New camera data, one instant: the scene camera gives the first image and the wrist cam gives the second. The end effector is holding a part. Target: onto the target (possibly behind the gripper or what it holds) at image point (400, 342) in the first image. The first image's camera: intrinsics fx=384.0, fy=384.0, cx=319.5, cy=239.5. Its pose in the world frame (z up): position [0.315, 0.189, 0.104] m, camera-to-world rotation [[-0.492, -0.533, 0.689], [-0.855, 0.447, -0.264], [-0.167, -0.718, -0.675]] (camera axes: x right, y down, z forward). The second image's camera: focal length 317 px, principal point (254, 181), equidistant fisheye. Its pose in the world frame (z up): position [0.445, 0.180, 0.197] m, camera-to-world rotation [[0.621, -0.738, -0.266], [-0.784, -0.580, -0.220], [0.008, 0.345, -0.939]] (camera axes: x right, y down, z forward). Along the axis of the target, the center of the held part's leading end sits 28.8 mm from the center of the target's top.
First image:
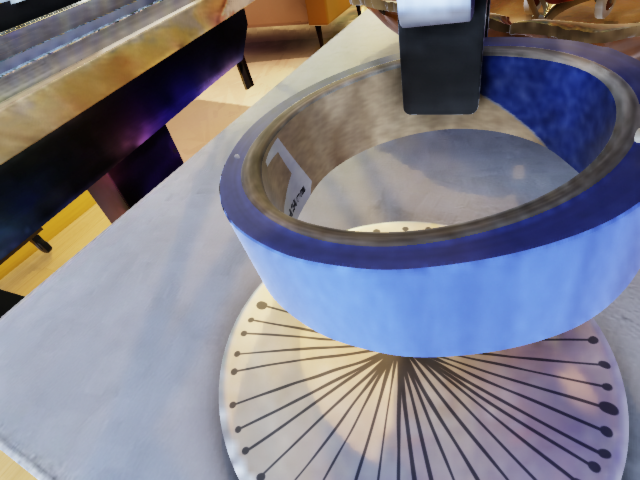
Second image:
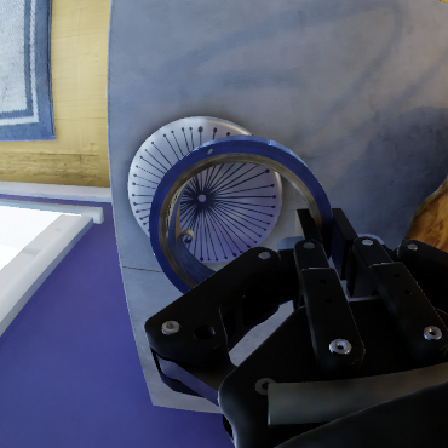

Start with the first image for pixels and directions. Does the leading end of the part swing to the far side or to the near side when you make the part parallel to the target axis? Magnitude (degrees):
1° to the far side
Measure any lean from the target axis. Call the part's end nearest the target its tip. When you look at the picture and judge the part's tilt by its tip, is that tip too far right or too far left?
The tip is too far right.
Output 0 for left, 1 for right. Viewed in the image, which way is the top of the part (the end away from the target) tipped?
0
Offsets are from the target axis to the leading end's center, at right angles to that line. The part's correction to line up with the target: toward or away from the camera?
Toward
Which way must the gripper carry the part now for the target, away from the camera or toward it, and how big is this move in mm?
Toward the camera, 25.9 mm.
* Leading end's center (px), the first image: (423, 200)
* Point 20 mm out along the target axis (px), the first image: (398, 297)
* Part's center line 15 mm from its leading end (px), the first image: (417, 152)
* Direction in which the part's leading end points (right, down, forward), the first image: [0.27, 0.72, 0.64]
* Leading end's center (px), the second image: (242, 219)
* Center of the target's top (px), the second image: (202, 198)
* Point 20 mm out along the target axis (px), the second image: (197, 211)
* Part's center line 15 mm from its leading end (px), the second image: (240, 229)
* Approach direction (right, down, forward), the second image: [-0.01, -0.35, 0.94]
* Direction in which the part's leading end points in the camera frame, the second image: [0.00, -0.24, 0.97]
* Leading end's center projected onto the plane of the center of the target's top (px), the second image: (243, 199)
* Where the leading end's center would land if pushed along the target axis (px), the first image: (422, 271)
